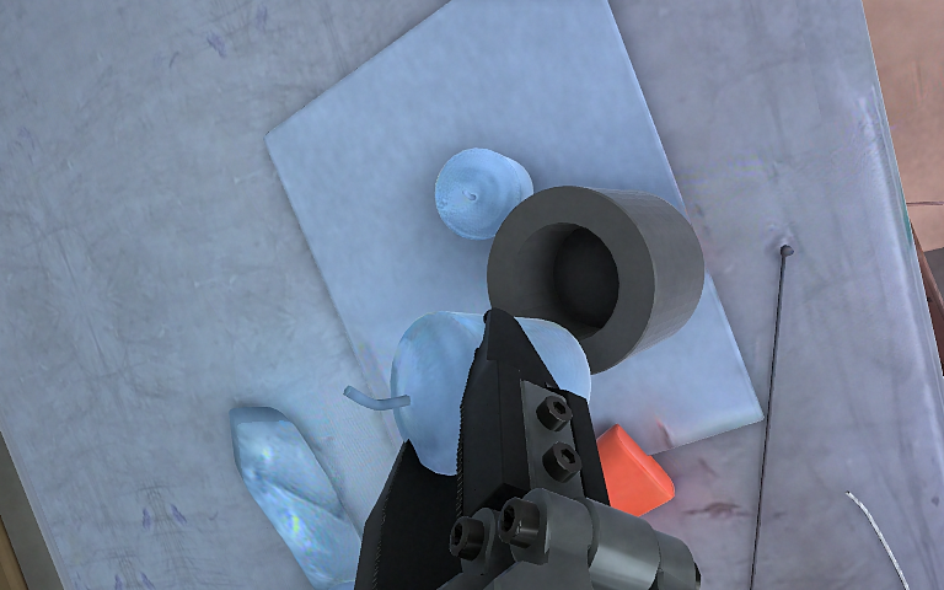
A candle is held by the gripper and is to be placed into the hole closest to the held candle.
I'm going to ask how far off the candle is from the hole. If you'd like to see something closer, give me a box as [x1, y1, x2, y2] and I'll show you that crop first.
[230, 40, 780, 590]
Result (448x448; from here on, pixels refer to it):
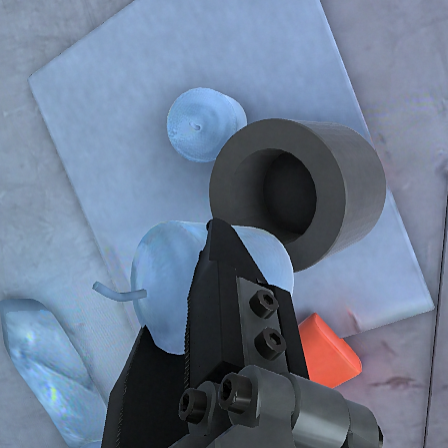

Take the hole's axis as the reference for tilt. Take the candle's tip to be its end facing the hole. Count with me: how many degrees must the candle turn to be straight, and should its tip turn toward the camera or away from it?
5 degrees, away from the camera.

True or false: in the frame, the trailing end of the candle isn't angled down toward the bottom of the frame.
True

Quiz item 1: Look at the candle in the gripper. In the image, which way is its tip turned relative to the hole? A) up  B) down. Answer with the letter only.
B
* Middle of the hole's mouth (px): (270, 197)
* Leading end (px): (255, 275)
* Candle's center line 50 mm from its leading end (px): (141, 290)
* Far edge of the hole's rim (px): (232, 211)
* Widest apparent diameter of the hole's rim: 98 px
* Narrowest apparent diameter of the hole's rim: 86 px
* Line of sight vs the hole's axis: 30 degrees
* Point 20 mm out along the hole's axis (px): (243, 202)
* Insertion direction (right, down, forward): [0.62, -0.11, 0.78]
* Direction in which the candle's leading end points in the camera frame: [0.72, 0.02, 0.70]
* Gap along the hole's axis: 23.9 mm
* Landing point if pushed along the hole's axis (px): (287, 261)
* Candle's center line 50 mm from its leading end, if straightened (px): (158, 318)
